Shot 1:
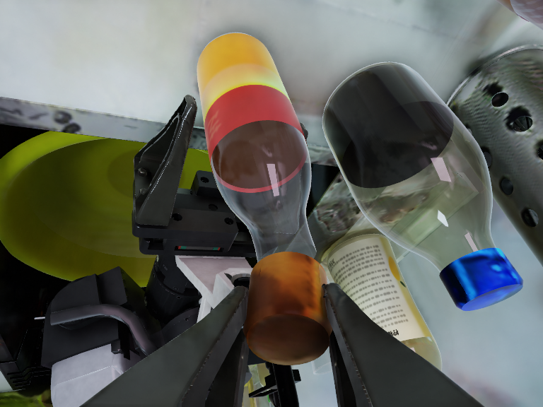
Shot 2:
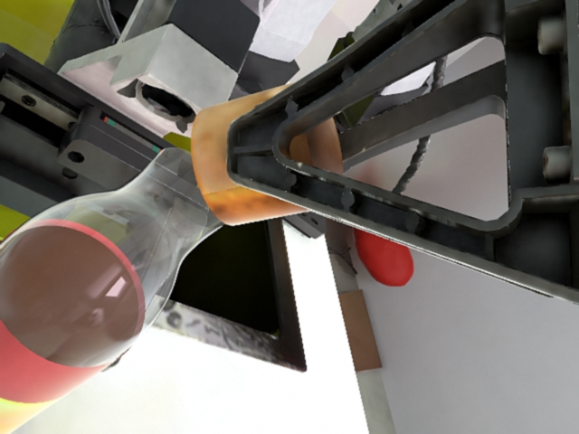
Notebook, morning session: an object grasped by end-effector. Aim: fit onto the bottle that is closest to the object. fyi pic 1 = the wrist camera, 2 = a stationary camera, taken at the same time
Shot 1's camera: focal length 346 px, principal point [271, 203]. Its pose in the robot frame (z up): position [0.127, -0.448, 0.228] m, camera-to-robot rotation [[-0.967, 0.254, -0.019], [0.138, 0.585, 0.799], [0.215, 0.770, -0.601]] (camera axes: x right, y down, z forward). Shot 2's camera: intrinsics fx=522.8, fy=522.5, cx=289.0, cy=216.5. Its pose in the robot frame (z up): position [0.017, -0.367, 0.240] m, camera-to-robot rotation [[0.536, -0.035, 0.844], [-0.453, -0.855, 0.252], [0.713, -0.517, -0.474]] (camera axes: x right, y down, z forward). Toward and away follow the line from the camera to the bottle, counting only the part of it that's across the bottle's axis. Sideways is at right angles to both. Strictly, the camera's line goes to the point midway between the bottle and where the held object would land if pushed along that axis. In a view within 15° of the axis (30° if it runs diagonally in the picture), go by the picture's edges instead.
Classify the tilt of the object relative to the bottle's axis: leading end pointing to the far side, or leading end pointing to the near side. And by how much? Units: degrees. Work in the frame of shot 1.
far side, 21.8 degrees

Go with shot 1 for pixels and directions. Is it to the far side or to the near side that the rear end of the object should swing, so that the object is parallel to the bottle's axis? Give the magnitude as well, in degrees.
far side, 21.8 degrees

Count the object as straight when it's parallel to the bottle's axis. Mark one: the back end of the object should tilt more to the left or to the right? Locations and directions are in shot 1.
right

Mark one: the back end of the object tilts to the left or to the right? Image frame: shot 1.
left

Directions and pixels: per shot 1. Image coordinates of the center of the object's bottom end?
[288, 280]

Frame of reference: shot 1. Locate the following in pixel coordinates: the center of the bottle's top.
[287, 259]

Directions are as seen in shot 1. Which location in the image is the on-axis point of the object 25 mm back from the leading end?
[287, 332]

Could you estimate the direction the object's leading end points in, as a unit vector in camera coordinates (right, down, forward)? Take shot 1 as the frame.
[0.05, -0.54, 0.84]

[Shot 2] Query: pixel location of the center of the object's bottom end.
[224, 166]

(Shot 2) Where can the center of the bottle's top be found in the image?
[195, 186]

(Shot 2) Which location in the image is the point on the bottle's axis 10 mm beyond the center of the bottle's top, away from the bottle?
[218, 165]

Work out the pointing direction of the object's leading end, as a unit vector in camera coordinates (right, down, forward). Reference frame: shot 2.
[-0.92, 0.17, 0.35]

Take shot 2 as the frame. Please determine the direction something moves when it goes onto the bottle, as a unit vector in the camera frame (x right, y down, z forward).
[-0.71, 0.52, 0.47]

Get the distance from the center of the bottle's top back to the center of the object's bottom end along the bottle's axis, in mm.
9.9 mm

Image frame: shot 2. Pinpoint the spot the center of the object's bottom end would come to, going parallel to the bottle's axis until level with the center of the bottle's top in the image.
[200, 186]

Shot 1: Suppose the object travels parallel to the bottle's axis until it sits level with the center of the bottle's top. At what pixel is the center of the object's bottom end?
[282, 260]
